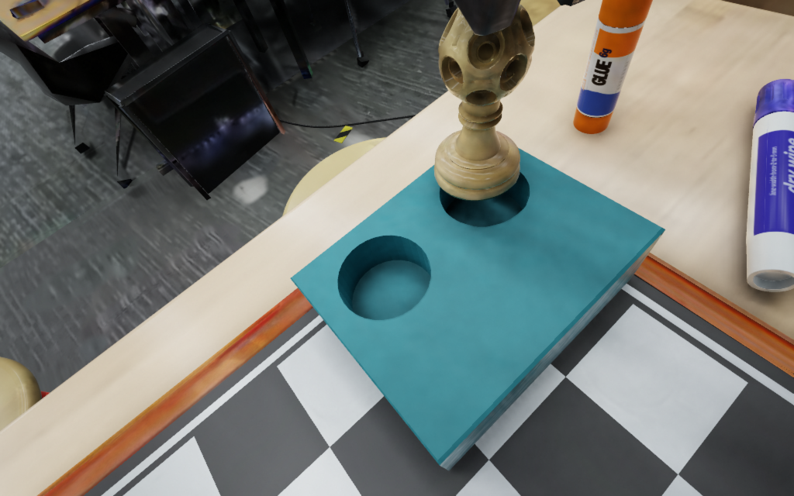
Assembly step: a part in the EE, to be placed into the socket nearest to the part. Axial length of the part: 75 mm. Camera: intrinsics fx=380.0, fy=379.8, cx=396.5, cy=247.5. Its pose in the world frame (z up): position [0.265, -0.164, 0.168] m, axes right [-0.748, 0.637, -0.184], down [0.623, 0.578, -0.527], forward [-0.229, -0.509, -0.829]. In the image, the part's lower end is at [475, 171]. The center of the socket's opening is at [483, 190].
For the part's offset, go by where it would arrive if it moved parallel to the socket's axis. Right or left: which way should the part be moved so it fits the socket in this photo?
right
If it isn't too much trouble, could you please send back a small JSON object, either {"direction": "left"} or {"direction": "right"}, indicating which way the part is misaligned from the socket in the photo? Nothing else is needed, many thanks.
{"direction": "left"}
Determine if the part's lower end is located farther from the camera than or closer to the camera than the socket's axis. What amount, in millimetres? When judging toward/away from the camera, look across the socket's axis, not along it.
4 mm farther
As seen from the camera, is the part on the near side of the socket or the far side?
far
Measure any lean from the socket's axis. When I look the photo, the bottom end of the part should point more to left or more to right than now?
right
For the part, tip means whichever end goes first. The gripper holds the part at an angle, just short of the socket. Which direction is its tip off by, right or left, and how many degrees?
Left, 3 degrees
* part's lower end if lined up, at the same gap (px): [483, 178]
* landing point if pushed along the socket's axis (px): [476, 183]
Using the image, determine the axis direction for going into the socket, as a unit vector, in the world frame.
[0.00, 0.00, -1.00]
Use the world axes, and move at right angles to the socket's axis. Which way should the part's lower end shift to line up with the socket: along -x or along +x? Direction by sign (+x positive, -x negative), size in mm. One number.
+1
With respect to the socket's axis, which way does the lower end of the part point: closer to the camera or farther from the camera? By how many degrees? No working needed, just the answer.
3° closer
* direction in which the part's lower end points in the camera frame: [0.12, 0.57, 0.81]
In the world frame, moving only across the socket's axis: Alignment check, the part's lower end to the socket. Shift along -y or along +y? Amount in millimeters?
4 mm +y
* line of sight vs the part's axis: 46°
